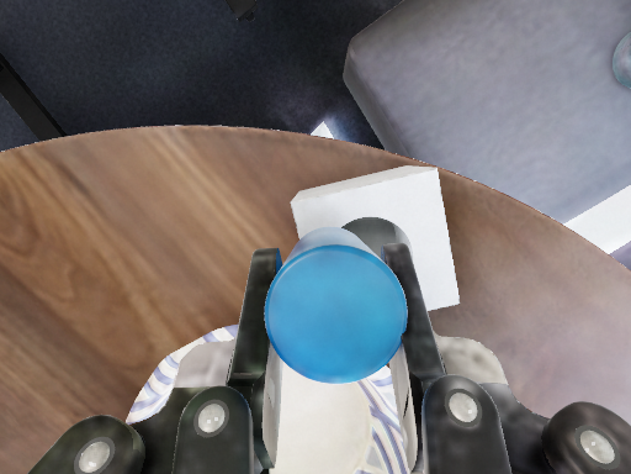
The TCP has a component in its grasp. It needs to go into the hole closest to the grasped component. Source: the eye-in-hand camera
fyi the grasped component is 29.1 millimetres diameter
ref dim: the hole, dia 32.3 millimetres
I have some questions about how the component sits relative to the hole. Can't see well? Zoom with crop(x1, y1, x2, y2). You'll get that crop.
crop(200, 174, 500, 474)
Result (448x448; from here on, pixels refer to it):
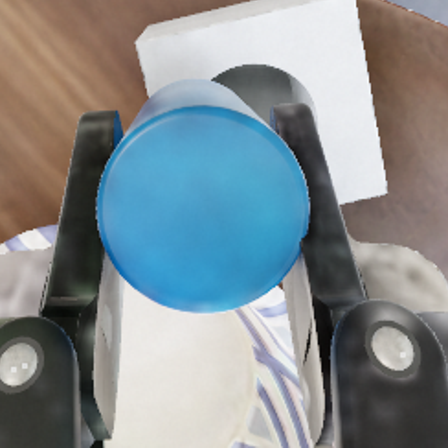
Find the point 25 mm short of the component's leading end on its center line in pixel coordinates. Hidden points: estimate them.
(196, 159)
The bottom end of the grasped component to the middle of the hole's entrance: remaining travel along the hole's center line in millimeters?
5 mm
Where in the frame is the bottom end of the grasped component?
(193, 137)
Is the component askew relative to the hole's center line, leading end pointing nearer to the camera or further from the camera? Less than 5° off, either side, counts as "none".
Further
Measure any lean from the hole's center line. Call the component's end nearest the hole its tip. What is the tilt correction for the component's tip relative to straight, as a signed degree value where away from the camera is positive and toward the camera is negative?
-6°
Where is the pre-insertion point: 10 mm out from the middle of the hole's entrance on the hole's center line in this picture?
(258, 138)
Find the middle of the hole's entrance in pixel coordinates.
(253, 127)
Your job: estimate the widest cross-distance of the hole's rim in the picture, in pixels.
130
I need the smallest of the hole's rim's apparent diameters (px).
123
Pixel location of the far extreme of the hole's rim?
(267, 186)
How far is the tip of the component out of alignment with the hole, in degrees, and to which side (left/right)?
2 degrees, left
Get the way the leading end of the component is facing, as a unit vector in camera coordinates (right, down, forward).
[0.02, -0.09, 1.00]
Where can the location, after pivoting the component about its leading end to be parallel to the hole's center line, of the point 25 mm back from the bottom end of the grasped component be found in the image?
(195, 172)
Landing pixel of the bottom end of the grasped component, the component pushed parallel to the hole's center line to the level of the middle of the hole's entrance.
(193, 132)
